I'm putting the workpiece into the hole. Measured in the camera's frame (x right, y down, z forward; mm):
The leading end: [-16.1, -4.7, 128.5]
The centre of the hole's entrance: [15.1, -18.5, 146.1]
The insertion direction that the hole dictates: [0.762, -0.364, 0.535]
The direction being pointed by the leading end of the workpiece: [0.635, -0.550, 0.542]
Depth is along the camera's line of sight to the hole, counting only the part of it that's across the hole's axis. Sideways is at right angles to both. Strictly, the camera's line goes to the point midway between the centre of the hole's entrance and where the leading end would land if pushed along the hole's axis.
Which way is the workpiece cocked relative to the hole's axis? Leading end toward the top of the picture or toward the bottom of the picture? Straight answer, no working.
Up
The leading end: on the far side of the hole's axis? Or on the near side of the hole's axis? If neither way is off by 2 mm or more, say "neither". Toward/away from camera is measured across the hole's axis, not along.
Far side
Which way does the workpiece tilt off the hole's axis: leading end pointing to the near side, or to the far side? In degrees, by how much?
Far side, 2.6°
